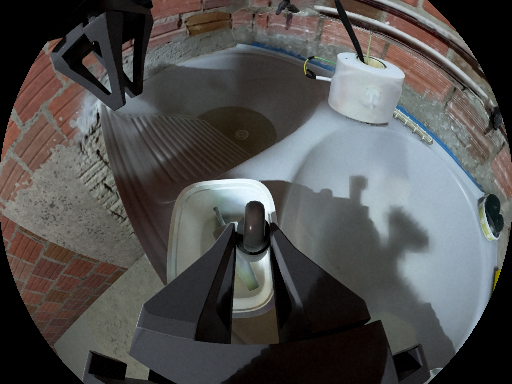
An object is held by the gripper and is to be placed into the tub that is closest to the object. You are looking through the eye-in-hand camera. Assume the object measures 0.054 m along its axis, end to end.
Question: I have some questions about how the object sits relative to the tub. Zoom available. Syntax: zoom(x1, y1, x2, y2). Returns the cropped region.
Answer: zoom(150, 124, 410, 384)
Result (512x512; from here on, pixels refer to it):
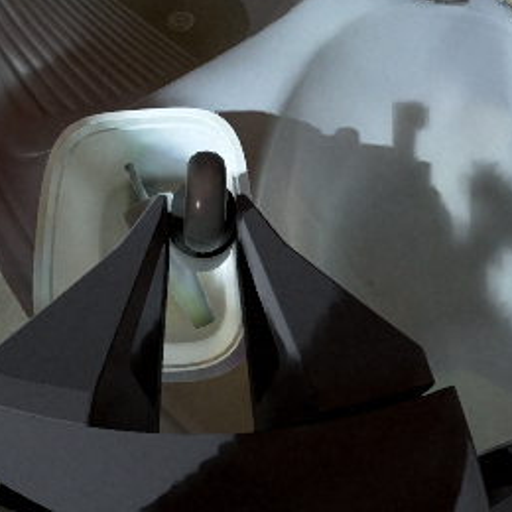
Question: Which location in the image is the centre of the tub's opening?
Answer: [138, 234]
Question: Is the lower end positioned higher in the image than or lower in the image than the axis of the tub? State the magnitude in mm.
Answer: 3.4 mm lower
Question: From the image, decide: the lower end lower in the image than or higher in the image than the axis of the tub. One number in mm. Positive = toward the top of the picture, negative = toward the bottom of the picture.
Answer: -3.4
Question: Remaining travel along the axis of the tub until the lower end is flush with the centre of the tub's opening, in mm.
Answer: Can't tell exactly from this far: roughly 0 to 8 mm. A closer look would help.
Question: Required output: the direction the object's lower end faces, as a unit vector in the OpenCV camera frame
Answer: [-0.05, 0.56, 0.83]
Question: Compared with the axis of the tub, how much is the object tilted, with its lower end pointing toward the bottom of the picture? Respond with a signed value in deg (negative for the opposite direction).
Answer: 5
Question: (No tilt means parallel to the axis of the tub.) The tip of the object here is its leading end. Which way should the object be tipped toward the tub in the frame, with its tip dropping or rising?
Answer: rising
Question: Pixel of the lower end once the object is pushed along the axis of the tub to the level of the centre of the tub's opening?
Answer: [201, 243]
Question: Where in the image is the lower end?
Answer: [200, 241]
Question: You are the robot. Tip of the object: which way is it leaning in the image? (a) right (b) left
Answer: b
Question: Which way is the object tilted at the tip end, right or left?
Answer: Left
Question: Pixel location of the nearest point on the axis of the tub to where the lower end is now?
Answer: [136, 231]
